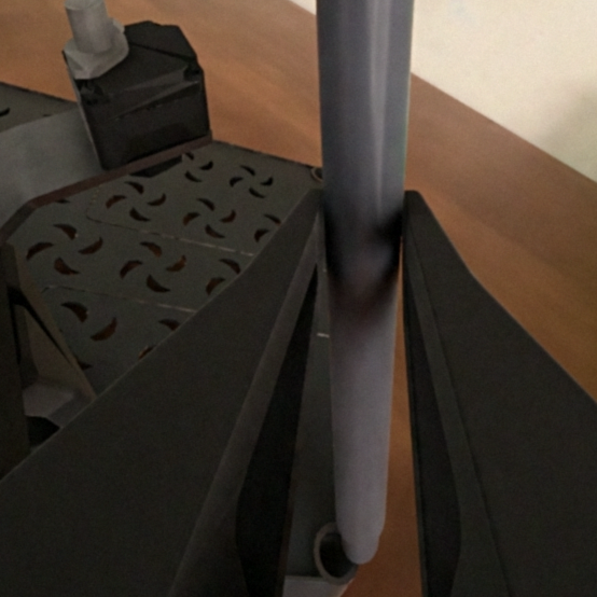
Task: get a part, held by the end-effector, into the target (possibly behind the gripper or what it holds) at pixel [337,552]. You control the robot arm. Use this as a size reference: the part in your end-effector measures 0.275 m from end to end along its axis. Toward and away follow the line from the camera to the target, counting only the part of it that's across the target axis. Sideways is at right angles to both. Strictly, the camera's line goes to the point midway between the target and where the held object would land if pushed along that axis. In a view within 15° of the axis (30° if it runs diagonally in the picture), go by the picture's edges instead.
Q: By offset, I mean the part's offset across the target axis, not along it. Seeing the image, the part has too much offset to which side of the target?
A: The right

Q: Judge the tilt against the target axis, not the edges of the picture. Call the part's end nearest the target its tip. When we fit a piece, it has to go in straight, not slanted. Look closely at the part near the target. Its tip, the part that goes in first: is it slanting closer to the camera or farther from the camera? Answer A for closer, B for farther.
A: B

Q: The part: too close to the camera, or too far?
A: Too far

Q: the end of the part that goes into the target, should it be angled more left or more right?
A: left
